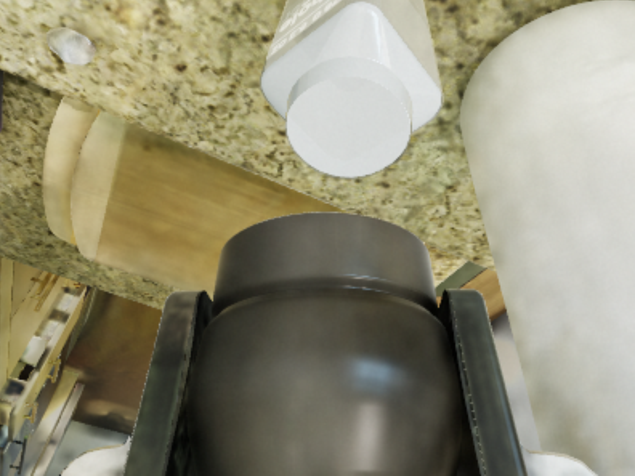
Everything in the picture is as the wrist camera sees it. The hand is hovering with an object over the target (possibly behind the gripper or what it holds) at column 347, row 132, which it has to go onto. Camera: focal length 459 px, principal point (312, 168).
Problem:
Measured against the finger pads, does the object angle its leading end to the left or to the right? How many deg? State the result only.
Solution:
1 degree left

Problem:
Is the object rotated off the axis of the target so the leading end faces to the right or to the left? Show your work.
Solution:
Leading end at (324, 263)
30 mm back along its center line: (326, 410)
If it were straight, that would be at (311, 399)
The difference has a component of 15.2 px to the right
At about 5.43 px/mm, that's 15.2 / 5.43 = 2.8 mm
Its tail end leans asin(2.8 / 30) = 5° that way, so its leading end points to the left
=> Left

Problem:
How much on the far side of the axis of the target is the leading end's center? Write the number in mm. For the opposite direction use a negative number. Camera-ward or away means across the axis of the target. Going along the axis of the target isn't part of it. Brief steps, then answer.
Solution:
Leading end at (324, 263), target at (347, 132)
Gap along the axis ≈ 58.8 mm
Pushed straight on, it lands at (337, 116)
Its miss has a component of 15.9 px nearer to the camera
Scale that way ≈ 2.48 px/mm
Offset = 15.9 / 2.48 = 6.4 mm
=> -6.4

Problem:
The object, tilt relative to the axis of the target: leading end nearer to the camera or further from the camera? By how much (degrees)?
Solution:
12 degrees nearer

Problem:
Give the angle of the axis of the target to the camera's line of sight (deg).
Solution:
37
